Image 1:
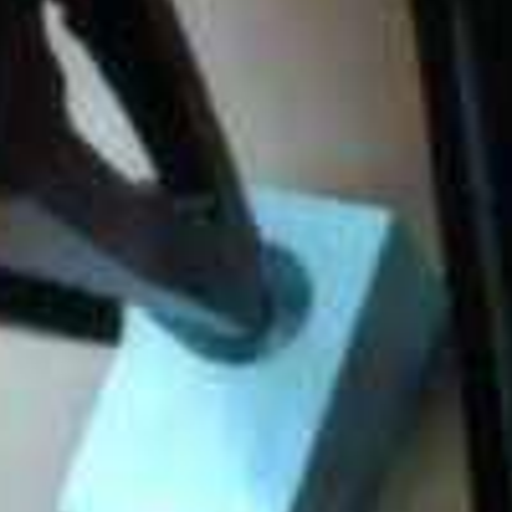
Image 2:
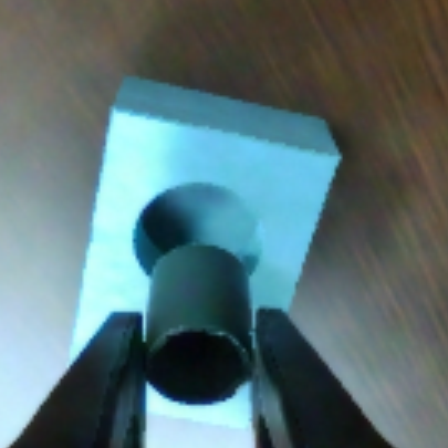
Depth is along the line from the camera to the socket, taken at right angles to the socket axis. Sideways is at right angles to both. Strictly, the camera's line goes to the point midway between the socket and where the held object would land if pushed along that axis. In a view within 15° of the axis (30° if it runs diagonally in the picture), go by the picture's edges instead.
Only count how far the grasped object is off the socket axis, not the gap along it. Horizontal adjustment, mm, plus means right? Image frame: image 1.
3.1 mm
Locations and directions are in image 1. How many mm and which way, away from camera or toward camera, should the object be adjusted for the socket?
4.0 mm away from the camera.
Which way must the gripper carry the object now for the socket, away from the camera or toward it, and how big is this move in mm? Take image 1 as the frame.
Away from the camera, 4.0 mm.
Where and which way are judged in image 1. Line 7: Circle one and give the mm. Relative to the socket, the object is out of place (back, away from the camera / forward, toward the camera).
Forward, toward the camera, 4.0 mm
